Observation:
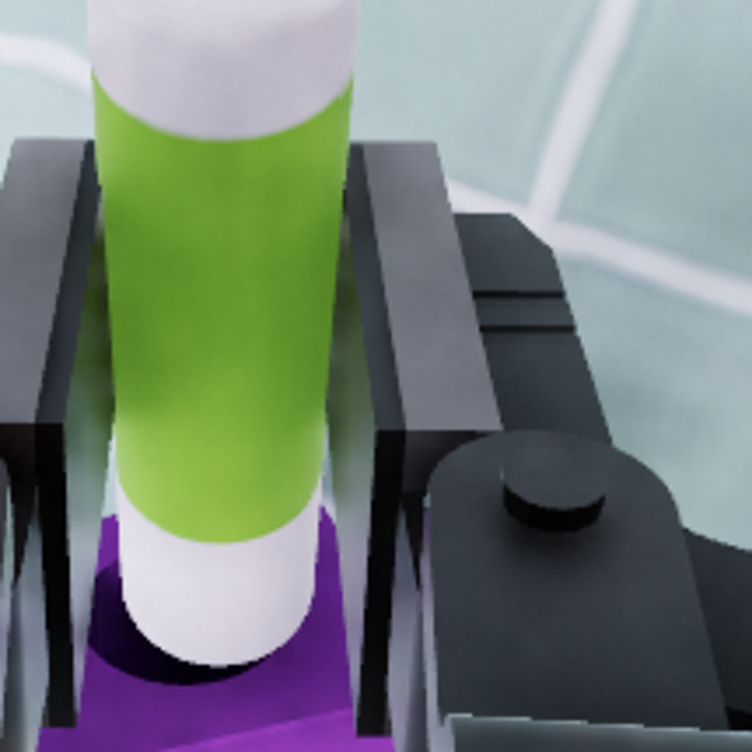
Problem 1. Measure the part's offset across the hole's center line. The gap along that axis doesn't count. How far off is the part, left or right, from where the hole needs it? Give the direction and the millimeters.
3.0 mm right
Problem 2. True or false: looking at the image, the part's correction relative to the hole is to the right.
False
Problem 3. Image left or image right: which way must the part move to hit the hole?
Image left
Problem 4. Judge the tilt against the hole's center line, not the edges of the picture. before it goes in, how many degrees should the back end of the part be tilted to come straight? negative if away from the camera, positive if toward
-17°
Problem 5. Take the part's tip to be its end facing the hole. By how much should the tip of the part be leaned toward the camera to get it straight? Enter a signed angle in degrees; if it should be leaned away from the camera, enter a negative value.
17°
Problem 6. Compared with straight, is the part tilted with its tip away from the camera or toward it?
It's tilted with its tip away from the camera.
